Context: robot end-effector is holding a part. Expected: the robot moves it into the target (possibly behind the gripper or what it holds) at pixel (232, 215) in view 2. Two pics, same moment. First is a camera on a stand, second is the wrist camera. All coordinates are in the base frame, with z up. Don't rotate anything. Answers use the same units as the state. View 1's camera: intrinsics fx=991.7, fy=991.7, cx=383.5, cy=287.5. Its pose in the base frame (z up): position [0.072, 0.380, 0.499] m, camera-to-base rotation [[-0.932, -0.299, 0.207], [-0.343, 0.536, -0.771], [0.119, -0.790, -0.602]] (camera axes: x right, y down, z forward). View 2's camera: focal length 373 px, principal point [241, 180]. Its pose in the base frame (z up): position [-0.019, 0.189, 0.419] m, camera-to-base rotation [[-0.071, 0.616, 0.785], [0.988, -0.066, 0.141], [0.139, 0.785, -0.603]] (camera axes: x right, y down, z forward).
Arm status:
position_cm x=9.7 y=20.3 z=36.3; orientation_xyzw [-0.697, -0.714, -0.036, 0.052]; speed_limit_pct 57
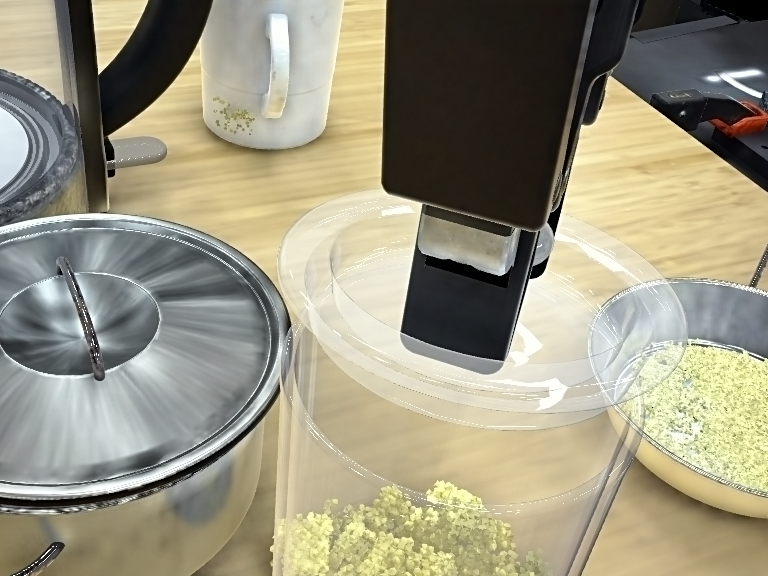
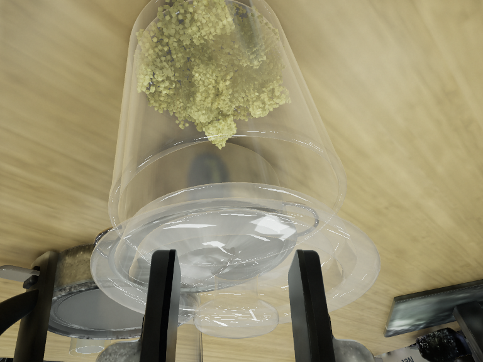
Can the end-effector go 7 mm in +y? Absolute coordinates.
x=9.7 y=21.0 z=36.3
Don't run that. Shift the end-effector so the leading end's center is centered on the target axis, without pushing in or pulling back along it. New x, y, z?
x=9.7 y=20.3 z=36.3
